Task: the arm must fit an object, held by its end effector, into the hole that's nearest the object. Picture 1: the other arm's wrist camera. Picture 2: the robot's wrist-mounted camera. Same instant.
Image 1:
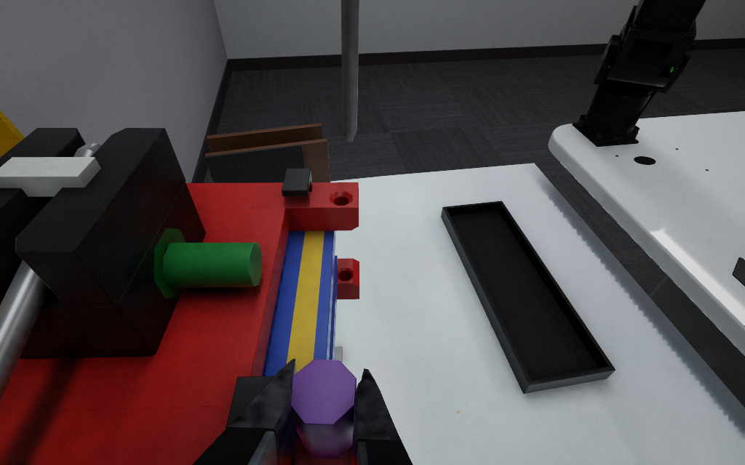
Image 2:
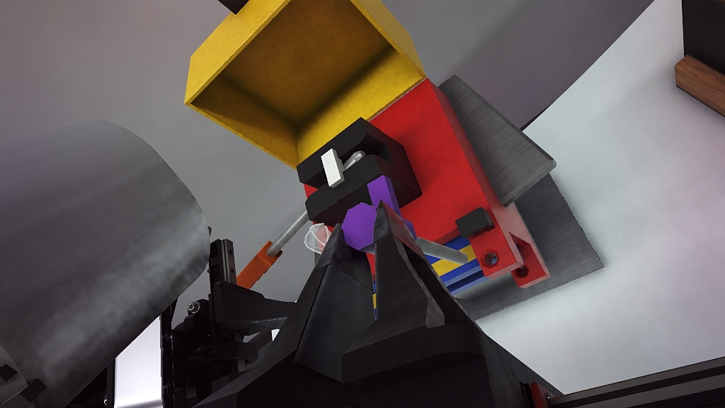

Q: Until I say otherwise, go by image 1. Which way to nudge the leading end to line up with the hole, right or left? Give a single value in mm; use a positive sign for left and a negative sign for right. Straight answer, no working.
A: 5.0
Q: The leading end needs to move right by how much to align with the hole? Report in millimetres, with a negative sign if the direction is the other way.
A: -5.0
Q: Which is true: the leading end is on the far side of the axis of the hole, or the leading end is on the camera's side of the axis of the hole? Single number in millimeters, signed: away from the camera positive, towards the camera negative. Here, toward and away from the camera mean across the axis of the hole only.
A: -2.3
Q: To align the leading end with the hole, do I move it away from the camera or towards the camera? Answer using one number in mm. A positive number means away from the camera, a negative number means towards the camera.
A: 2.3
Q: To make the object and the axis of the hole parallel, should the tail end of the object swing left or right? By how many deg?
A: Left, 1.6°
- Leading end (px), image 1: (349, 140)
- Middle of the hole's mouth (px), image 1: (341, 198)
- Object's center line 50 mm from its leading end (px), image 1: (350, 10)
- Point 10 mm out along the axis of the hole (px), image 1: (340, 181)
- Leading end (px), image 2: (466, 259)
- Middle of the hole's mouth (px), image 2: (489, 258)
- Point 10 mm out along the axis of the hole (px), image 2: (482, 255)
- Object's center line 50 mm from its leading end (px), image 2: (420, 245)
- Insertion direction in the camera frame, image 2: [0.60, 0.24, 0.76]
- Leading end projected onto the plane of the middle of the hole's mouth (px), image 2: (489, 267)
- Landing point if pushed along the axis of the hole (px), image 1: (351, 200)
